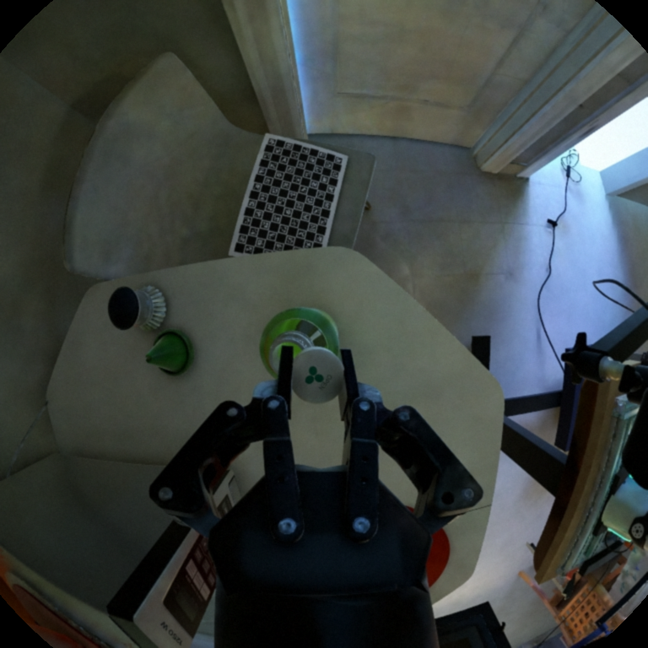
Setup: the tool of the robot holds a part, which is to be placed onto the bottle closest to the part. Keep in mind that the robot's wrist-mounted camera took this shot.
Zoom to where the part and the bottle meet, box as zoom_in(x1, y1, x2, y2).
zoom_in(240, 310, 390, 460)
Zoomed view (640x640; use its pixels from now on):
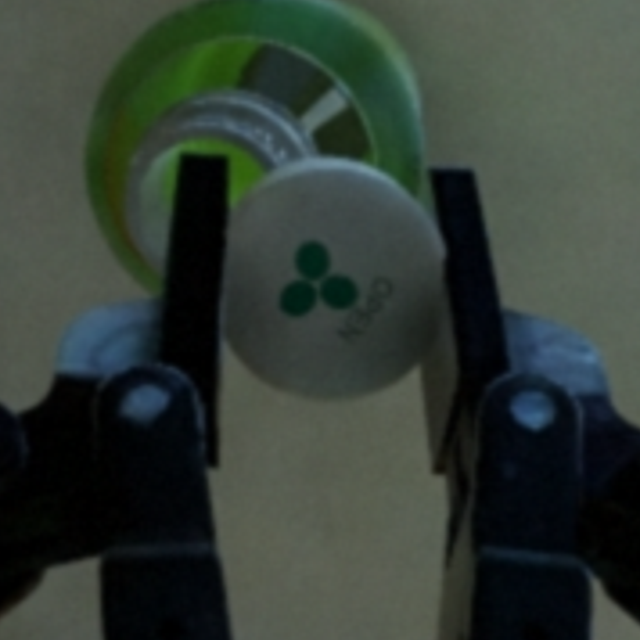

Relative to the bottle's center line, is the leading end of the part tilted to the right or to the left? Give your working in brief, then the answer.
Leading end at (324, 265)
10 mm back along its center line: (329, 278)
If it were straight, that would be at (319, 281)
The difference has a component of 9.4 px to the right
At about 7.77 px/mm, that's 9.4 / 7.77 = 1.2 mm
Its back end leans asin(1.2 / 10) = 7° that way, so its leading end points to the left
So: left

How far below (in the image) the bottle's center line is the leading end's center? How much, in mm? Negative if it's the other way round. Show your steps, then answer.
Leading end at (324, 265), bottle at (206, 209)
Gap along the axis ≈ 12.0 mm
Pushed straight on, it lands at (329, 249)
Its miss has a component of 38.4 px toward the bottom of the picture
Scale that way ≈ 6.72 px/mm
Offset = 38.4 / 6.72 = 5.7 mm
So: 5.7

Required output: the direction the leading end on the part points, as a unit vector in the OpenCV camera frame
[-0.09, 0.00, 1.00]
